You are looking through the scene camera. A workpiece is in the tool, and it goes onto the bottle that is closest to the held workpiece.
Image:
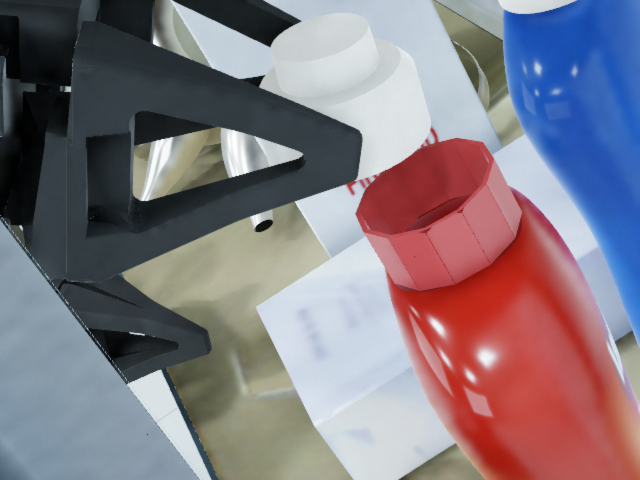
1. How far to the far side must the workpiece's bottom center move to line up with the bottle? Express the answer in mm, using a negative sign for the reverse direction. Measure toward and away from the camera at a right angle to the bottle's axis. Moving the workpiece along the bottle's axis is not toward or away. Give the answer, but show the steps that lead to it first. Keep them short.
Bottom at (349, 140), bottle at (423, 186)
Gap along the axis ≈ 10.2 mm
Pushed straight on, it lands at (365, 167)
Its miss has a component of 45.5 px to the far side
Scale that way ≈ 1.8 px/mm
Offset = 45.5 / 1.8 = 25.3 mm
Final answer: -25.3
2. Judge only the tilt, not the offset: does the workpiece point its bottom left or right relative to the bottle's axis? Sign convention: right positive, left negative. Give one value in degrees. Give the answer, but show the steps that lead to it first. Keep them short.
Bottom at (349, 140)
30 mm back along its center line: (322, 47)
If it were straight, that would be at (299, 55)
The difference has a component of 23.9 px right
At about 3.7 px/mm, that's 23.9 / 3.7 = 6.5 mm
Its upper end leans asin(6.5 / 30) = 13° that way, so its bottom points left
Final answer: -13
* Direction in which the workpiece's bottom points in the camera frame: [0.25, 0.80, 0.55]
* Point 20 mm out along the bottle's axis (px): (391, 129)
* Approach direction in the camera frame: [0.46, 0.73, 0.51]
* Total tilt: 13 deg
